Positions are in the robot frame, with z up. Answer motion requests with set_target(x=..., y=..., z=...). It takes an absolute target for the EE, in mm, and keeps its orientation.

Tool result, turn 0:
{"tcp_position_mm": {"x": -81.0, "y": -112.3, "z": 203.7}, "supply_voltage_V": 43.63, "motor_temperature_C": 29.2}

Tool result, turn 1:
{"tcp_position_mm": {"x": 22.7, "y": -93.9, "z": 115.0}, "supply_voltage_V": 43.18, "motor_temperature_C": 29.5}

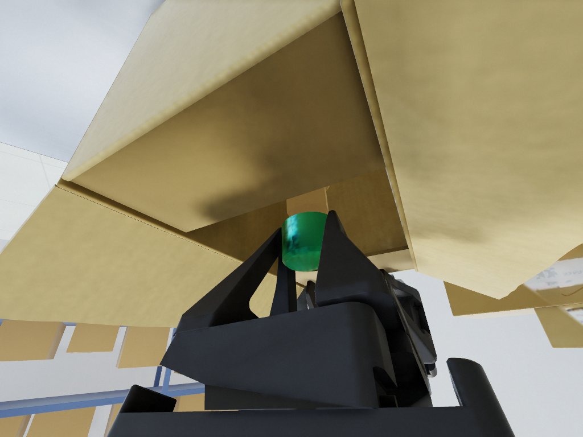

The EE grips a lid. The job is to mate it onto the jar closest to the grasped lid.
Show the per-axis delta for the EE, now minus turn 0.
{"x": 103.7, "y": 18.4, "z": -88.7}

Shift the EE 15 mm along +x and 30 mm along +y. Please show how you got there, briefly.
Now at {"x": 22.7, "y": -93.9, "z": 115.0}
Move by {"x": 15.0, "y": 30.0, "z": 0.0}
x: 22.7 + 15.0 = 37.7
y: -93.9 + 30.0 = -63.9
z: 115.0 + 0.0 = 115.0
So: set_target(x=37.7, y=-63.9, z=115.0)

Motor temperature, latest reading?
29.5 C
